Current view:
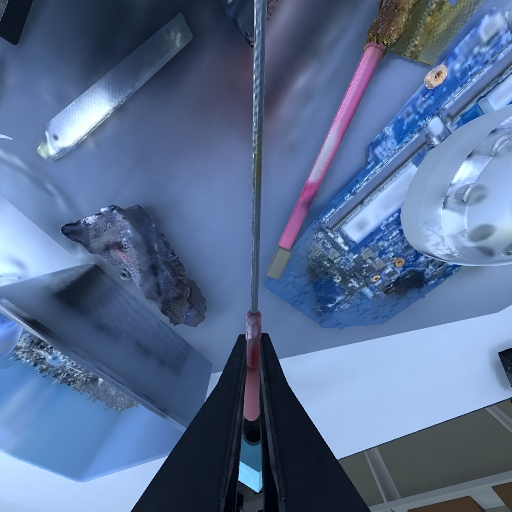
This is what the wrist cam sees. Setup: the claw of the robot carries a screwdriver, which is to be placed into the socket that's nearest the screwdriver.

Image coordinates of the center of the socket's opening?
(253,427)

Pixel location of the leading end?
(251,411)

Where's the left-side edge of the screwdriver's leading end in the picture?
(243,411)

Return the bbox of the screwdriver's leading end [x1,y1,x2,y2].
[243, 402, 259, 422]

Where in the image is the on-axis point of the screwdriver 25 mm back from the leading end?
(252,387)

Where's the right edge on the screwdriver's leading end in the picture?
(259,412)

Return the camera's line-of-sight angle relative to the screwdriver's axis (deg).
26.4

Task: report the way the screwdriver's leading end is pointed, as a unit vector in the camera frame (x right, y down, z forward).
[-0.02, 0.95, 0.31]

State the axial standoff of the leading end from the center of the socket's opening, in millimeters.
23

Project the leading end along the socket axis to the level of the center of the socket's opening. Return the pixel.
(251,430)

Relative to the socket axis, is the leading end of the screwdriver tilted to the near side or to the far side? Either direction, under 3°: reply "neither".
neither

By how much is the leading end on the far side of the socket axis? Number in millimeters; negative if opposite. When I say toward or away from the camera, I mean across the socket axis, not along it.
-2

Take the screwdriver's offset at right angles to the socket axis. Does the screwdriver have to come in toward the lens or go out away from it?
out

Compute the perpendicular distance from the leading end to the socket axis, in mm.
3
